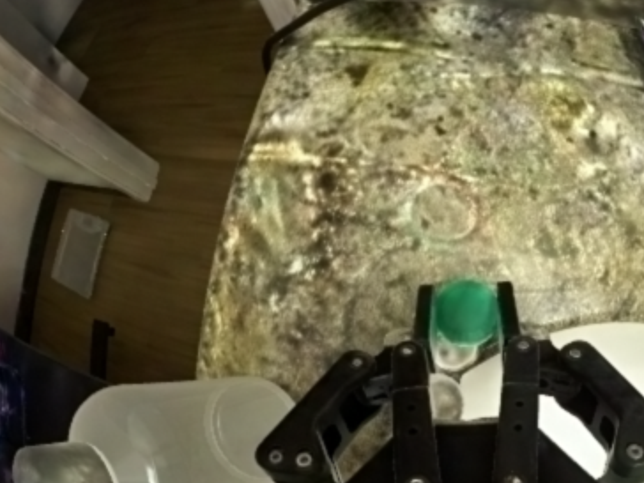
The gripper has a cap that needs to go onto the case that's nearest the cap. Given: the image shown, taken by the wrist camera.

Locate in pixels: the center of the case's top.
x=454, y=345
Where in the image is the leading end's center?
x=466, y=314
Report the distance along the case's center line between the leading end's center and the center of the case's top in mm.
Unclear from nearly end-on: probably 10 to 33 mm. A look from the side would help.
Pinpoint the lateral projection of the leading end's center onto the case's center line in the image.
x=453, y=346
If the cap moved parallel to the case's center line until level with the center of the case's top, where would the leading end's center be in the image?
x=466, y=316
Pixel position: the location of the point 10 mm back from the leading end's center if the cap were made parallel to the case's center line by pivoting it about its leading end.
x=466, y=313
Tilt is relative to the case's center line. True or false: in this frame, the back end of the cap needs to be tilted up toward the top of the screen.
False
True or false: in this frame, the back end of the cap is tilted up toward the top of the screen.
True
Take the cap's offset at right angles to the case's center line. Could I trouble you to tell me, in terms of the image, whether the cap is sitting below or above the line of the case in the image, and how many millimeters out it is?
Above, 15.2 mm
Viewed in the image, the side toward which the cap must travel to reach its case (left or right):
Left
